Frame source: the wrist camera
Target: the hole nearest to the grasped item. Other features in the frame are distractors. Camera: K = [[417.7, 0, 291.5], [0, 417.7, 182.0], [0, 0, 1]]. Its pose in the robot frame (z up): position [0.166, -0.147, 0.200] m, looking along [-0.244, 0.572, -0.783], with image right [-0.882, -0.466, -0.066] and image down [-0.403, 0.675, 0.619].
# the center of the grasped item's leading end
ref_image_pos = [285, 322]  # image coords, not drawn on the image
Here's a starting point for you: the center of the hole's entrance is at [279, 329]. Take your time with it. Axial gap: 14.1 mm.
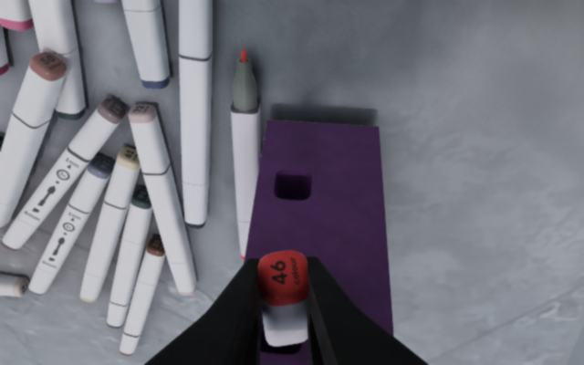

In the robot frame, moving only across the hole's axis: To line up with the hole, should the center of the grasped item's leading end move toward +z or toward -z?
-z

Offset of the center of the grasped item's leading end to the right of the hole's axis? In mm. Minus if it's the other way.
+2.2

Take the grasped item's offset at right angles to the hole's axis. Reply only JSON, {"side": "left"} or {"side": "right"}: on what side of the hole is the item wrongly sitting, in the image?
{"side": "right"}

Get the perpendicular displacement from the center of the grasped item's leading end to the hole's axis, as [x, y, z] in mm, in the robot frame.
[2.5, 0.6, -2.2]

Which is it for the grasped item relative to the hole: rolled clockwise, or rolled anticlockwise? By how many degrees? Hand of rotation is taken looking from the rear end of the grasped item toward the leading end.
Anticlockwise, 13°

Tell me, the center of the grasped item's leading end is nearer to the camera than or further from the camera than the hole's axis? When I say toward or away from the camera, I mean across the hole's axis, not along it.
Nearer

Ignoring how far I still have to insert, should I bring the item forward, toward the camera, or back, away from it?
I should bring it back.

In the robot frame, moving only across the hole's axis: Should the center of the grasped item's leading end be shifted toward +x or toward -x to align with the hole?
+x

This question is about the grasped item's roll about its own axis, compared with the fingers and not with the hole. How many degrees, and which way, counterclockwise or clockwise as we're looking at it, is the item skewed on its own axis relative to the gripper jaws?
7 degrees counterclockwise
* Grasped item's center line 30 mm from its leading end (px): [284, 284]
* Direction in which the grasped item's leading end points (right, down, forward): [0.00, 0.60, 0.80]
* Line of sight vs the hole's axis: 18°
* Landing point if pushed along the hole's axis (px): [285, 336]
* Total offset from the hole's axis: 3.3 mm
